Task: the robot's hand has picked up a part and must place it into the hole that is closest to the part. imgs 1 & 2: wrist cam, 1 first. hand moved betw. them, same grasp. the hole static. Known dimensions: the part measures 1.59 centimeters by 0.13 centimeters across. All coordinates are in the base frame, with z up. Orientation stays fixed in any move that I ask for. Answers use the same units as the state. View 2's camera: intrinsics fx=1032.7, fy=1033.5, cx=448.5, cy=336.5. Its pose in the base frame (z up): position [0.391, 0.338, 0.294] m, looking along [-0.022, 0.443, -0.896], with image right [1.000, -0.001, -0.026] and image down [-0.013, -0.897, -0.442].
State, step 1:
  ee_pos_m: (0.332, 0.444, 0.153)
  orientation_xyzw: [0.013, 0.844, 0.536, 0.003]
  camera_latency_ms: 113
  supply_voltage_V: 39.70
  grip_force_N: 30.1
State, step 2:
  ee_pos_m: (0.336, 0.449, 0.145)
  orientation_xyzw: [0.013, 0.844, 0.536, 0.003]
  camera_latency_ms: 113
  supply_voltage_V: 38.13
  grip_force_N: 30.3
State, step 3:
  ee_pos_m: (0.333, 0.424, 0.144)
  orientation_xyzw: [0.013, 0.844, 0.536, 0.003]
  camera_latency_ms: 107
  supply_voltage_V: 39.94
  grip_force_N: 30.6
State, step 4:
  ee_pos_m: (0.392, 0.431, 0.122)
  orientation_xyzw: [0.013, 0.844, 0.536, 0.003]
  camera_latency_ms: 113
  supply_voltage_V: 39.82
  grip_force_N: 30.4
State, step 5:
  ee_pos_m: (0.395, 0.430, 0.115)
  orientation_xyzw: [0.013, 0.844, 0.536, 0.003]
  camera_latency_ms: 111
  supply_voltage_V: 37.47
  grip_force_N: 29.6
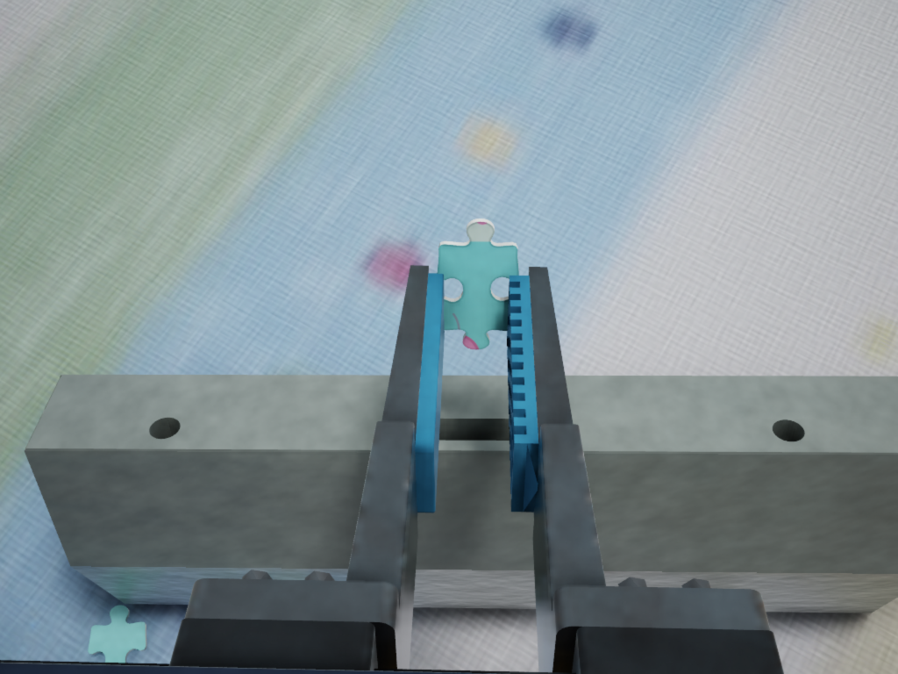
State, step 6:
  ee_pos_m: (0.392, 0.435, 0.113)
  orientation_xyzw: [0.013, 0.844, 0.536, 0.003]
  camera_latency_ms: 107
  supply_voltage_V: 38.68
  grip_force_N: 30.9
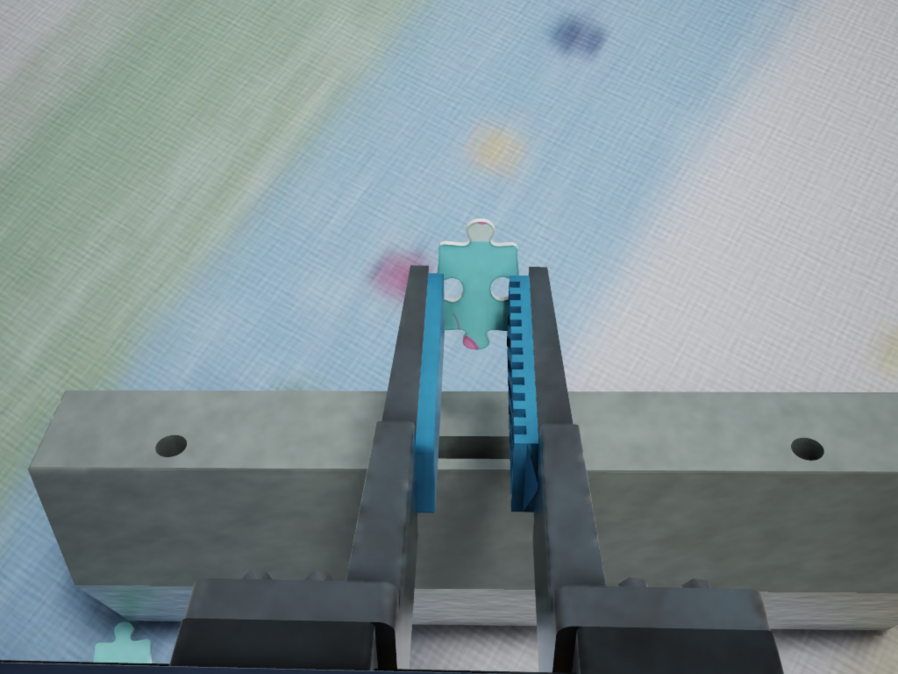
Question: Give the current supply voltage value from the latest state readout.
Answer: 38.68 V
